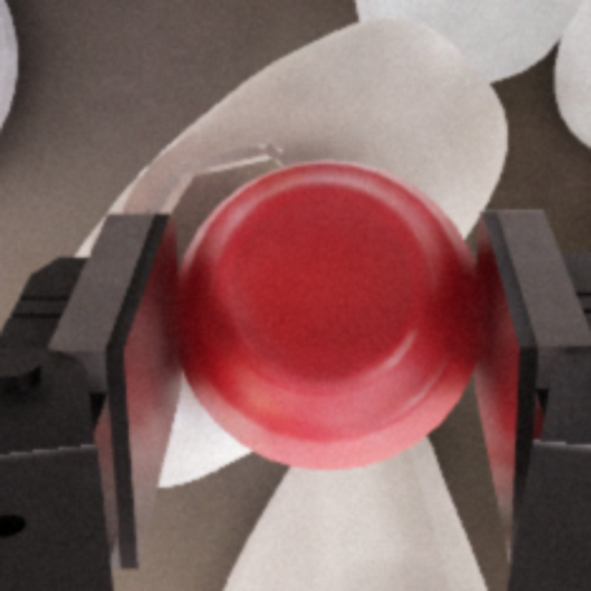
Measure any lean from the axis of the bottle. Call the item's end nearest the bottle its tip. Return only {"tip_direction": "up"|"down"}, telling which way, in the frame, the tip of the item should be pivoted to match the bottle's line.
{"tip_direction": "up"}
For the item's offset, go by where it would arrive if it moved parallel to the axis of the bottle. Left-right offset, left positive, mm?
-9.5 mm
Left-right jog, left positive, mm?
9.5 mm
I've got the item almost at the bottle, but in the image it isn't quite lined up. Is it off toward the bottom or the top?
bottom
